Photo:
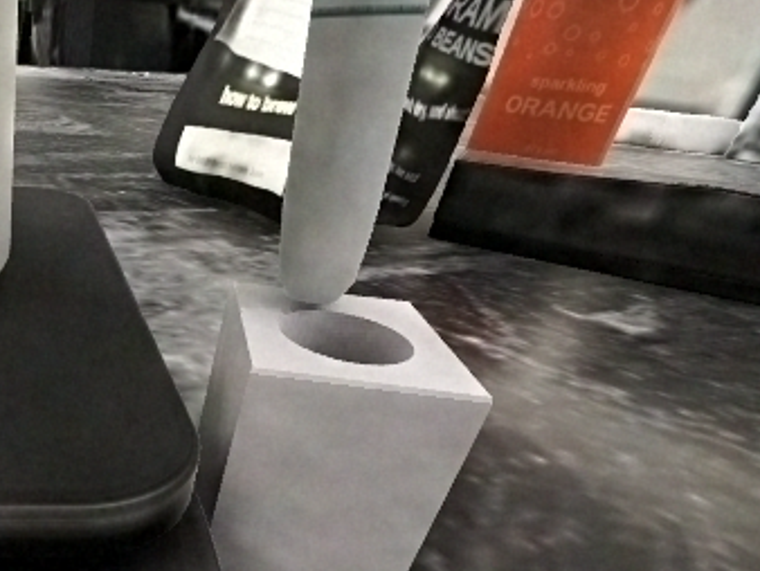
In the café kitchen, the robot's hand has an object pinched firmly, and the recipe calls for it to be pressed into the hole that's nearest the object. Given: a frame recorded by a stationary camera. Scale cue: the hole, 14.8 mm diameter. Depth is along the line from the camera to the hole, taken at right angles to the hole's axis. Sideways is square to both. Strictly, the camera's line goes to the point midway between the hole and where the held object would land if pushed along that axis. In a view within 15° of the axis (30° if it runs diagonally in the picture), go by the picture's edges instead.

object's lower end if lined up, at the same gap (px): (347, 327)
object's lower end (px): (311, 299)
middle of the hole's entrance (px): (344, 335)
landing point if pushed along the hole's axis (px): (309, 307)
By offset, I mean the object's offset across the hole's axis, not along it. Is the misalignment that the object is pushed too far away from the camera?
Yes
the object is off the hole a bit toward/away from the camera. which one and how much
away, 6.9 mm
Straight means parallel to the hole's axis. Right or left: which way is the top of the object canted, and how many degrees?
Left, 5.1 degrees
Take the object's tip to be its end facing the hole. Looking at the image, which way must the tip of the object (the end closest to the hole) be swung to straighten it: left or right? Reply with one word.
left
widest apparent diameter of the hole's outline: 139 px
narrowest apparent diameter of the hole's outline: 47 px
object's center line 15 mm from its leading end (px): (336, 172)
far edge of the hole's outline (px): (349, 314)
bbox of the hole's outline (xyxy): [278, 310, 414, 365]
